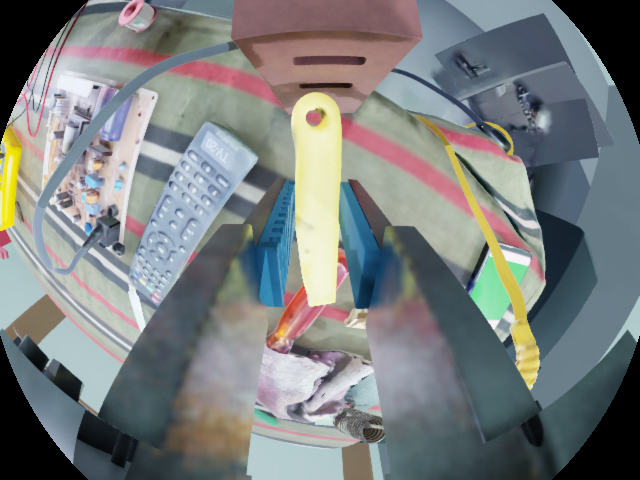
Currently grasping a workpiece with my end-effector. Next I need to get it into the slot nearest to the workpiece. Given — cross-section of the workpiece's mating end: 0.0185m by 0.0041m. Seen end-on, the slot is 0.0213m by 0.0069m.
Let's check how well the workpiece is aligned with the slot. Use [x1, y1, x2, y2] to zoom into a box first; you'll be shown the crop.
[160, 40, 420, 300]
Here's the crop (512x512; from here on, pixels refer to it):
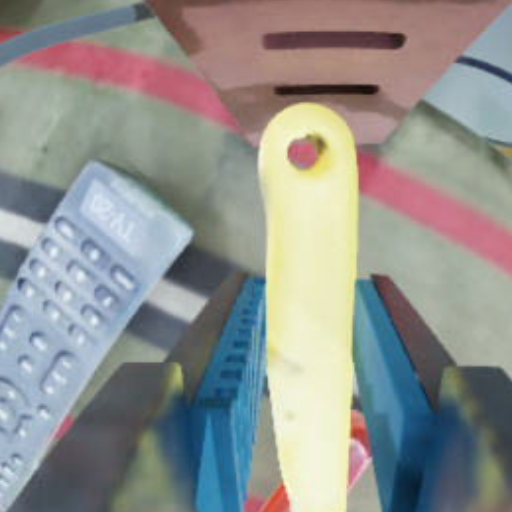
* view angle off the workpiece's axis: 75 degrees

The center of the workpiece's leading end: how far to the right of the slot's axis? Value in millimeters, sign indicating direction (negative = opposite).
-4

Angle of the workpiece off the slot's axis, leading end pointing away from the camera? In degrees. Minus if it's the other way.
-1

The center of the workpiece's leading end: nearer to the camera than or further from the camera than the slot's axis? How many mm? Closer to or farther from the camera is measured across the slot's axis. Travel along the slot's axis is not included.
nearer, 8 mm

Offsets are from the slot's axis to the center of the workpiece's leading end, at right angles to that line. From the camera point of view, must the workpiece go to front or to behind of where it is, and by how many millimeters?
To behind, 8 mm

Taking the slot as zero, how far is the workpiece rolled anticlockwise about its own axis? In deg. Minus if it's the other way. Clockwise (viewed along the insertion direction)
-22

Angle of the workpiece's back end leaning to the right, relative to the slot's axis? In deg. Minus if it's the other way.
-1

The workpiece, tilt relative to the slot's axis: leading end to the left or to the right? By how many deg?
right, 1 degree
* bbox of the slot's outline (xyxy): [273, 84, 380, 95]
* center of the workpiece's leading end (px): (308, 104)
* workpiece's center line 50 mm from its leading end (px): (313, 360)
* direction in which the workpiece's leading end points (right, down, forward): [-0.02, -0.93, -0.37]
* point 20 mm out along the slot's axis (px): (330, 181)
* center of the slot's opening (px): (327, 89)

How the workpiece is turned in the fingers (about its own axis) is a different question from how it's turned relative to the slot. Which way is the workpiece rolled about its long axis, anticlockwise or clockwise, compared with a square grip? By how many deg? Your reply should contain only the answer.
clockwise, 21 degrees
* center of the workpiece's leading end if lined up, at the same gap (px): (327, 114)
